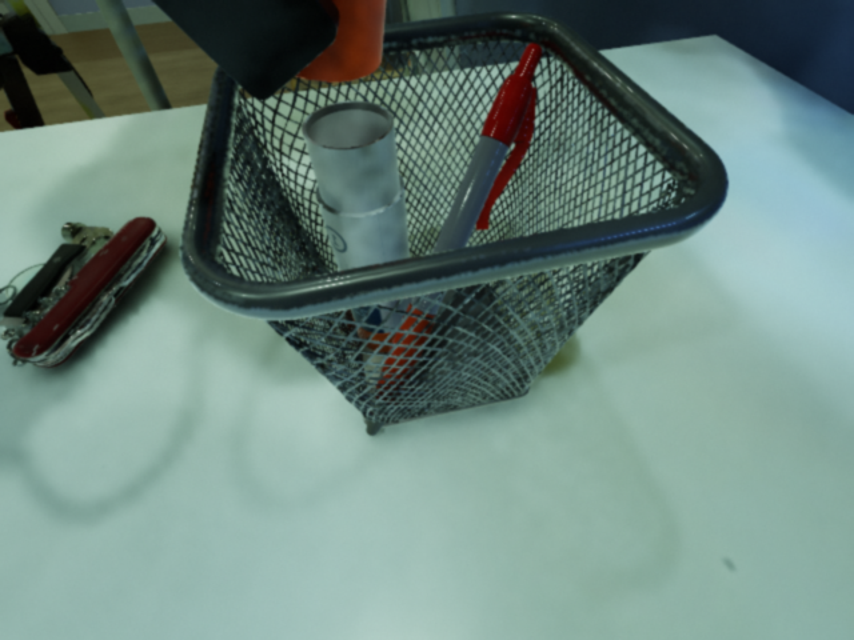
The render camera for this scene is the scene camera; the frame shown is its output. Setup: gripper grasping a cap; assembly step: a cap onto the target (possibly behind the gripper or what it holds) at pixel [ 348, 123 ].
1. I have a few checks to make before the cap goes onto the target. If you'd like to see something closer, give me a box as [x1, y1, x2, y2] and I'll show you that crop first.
[180, 0, 440, 260]
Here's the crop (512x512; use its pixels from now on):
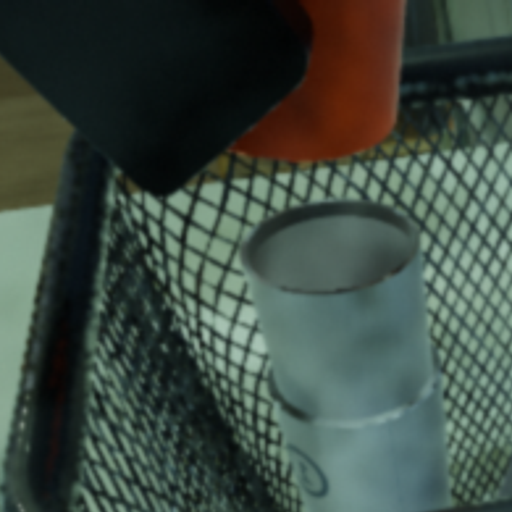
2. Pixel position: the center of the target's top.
[330, 242]
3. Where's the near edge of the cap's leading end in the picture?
[282, 162]
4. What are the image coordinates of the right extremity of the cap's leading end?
[394, 105]
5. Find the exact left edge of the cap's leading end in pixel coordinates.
[136, 79]
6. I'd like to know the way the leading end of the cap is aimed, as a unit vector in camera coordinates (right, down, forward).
[-0.20, 0.51, 0.84]
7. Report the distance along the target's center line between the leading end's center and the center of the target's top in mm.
17.9 mm
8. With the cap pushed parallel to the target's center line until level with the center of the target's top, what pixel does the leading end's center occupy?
[307, 254]
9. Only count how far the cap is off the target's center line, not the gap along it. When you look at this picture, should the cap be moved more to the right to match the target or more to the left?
right
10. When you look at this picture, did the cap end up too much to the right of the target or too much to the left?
left
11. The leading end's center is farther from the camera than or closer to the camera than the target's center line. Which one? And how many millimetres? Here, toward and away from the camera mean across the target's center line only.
2.1 mm closer
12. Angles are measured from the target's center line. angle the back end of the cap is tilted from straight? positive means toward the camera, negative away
+6°
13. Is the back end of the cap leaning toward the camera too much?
Yes
